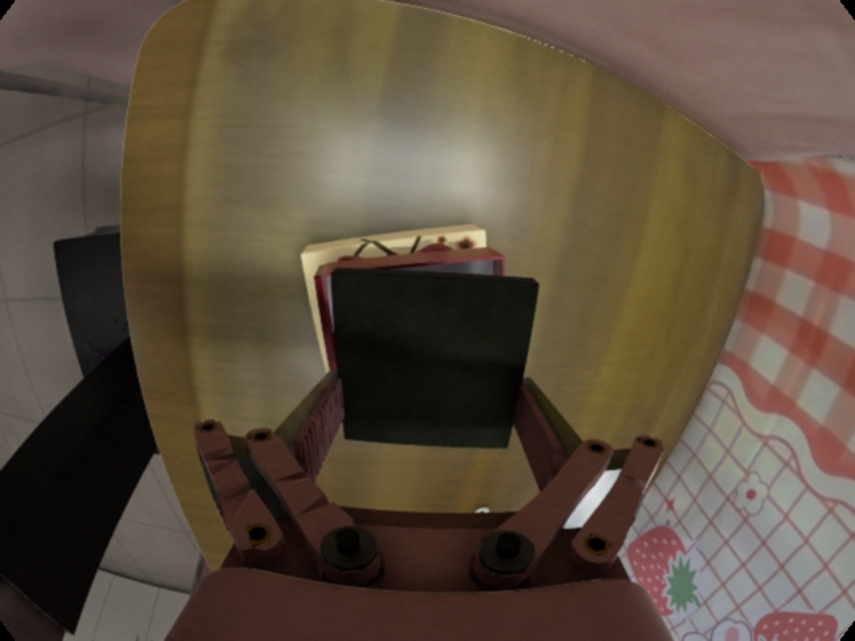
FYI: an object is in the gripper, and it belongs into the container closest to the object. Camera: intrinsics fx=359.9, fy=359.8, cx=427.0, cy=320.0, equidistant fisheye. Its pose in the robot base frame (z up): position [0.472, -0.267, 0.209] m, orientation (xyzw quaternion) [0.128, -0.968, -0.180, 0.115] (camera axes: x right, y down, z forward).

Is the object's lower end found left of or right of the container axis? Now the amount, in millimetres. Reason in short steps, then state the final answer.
Leading end at (430, 364), container at (421, 351)
Gap along the axis ≈ 18.5 mm
Pushed straight in, it lands at (423, 344)
Its miss has a component of 3.7 px right
Scale that way ≈ 2.14 px/mm
Offset = 3.7 / 2.14 = 1.7 mm
Final answer: Right, 1.7 mm
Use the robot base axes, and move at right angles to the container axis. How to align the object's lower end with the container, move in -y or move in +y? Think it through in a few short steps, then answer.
Move right ≈ -1.7 mm, along [-0.82, -0.57, 0.00]
Move away from the camera ≈ 3.1 mm, along [-0.57, 0.82, 0.00]
y: -1.7 × -0.57 + 3.1 × 0.82 = 3.5 mm
Final answer: +y
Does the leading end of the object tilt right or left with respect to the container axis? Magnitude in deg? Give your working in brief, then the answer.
Leading end at (430, 364)
10 mm back along its center line: (429, 376)
If it were straight, that would be at (435, 376)
The difference has a component of 5.2 px left
At about 2.52 px/mm, that's 5.2 / 2.52 = 2.1 mm
Its tail end leans asin(2.1 / 10) = 12° that way, so its leading end points right
Final answer: Right, 12 deg
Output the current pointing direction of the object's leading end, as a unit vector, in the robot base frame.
[-0.20, -0.07, -0.98]
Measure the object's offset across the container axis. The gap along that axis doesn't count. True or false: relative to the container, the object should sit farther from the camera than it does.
True
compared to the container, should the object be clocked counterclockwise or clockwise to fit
counterclockwise
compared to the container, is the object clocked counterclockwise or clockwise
clockwise
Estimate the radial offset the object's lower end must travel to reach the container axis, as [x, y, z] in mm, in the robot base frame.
[-0.3, 3.5, 0.0]
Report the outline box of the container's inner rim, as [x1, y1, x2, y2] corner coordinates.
[323, 258, 502, 429]
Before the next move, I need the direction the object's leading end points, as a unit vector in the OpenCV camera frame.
[0.04, -0.39, 0.92]
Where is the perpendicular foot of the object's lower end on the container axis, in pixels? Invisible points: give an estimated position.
(428, 371)
